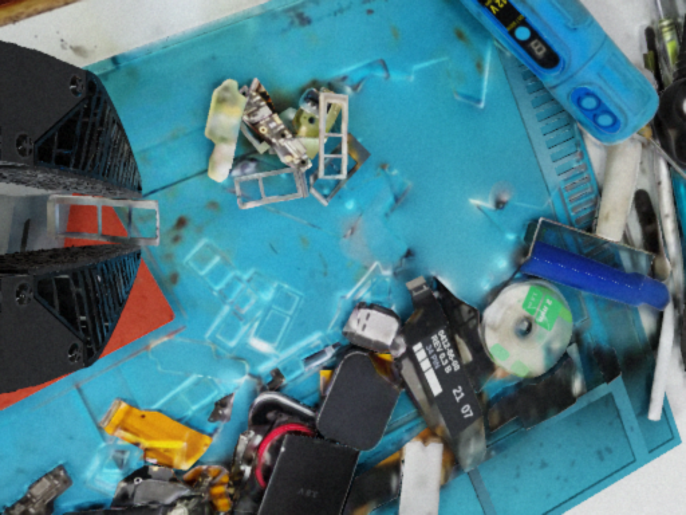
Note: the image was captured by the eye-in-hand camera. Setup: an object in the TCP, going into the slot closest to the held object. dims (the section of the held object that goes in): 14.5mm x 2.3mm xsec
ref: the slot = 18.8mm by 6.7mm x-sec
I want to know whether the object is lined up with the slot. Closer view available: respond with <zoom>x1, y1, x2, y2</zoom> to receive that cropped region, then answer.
<zoom>0, 100, 200, 300</zoom>
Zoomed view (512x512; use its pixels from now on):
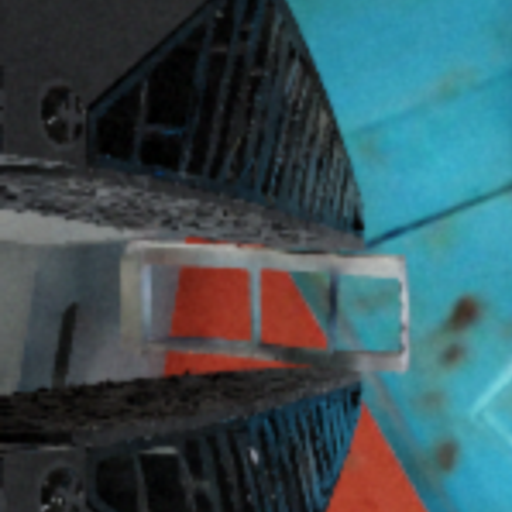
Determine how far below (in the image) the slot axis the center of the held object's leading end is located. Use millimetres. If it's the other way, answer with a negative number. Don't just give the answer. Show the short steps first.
Leading end at [123, 295], slot at [59, 376]
Gap along the axis ≈ 5.6 mm
Pushed straight in, it lands at [74, 287]
Its miss has a component of 91.0 px toward the top of the picture
Scale that way ≈ 8.06 px/mm
Offset = 91.0 / 8.06 = 11.3 mm
So: -11.3
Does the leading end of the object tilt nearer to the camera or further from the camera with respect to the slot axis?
Further
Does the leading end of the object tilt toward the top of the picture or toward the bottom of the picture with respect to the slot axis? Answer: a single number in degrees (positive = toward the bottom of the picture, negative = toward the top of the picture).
5
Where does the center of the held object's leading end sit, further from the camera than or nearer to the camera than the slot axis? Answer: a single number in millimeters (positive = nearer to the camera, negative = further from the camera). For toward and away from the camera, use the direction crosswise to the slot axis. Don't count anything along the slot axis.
0.9
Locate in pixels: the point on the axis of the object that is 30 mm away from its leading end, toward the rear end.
[357, 311]
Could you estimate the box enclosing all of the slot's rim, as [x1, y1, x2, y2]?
[41, 302, 77, 452]
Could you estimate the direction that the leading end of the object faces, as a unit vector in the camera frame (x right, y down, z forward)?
[-1.00, -0.07, 0.07]
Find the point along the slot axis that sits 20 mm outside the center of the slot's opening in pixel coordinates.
[229, 404]
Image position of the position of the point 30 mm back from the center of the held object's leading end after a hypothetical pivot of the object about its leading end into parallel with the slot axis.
[371, 339]
